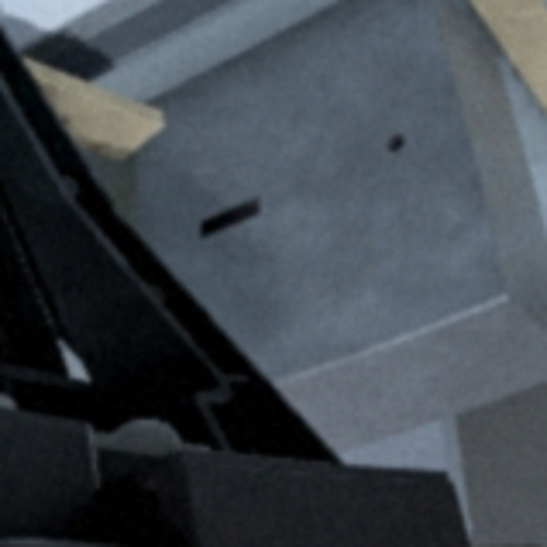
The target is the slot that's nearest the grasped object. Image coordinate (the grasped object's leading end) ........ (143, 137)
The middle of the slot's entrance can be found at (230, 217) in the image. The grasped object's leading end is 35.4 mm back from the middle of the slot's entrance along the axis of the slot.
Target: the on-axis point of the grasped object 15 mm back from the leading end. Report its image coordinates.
(69, 110)
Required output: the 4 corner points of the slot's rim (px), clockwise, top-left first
(201, 221), (257, 197), (259, 213), (202, 237)
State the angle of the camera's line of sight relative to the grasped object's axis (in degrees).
53°
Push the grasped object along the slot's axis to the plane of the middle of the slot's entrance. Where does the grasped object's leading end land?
(261, 228)
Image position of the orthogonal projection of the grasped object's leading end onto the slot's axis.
(112, 127)
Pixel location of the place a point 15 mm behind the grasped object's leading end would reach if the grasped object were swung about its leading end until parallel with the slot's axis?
(83, 90)
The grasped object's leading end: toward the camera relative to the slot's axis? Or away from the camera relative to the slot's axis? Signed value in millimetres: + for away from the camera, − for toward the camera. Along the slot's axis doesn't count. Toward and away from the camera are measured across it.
-8.0
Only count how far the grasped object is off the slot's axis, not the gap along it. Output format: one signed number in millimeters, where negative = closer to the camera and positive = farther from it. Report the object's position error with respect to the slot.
-8.0
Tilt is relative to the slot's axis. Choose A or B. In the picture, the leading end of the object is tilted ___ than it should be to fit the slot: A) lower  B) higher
B
